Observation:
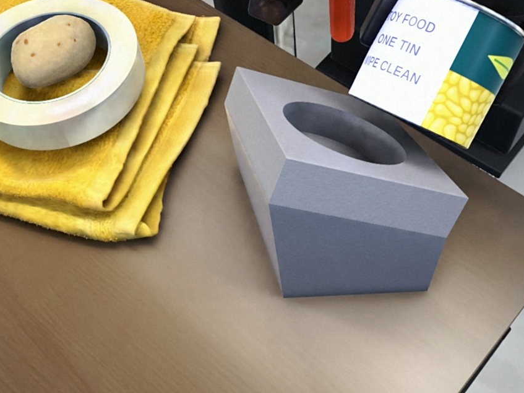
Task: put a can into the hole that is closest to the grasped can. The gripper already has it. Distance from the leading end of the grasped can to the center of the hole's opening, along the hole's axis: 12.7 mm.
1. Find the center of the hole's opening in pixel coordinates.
(344, 131)

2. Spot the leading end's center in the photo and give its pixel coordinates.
(406, 121)

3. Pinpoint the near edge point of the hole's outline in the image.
(333, 150)

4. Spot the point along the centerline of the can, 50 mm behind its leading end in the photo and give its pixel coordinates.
(455, 24)

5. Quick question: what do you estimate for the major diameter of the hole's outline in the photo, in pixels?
133 px

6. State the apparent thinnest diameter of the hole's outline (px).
40 px

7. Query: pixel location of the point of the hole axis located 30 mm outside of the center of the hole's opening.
(369, 73)

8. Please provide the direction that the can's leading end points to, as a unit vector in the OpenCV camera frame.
[-0.41, 0.89, 0.22]

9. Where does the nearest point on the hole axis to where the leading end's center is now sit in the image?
(355, 107)

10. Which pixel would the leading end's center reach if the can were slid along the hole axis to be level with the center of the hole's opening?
(395, 144)

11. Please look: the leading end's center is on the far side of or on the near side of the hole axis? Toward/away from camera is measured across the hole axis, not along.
Far side

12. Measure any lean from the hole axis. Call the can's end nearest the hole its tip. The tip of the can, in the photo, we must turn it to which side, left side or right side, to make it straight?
right

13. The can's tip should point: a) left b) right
b

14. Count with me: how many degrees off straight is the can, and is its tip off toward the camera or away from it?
15 degrees, toward the camera.
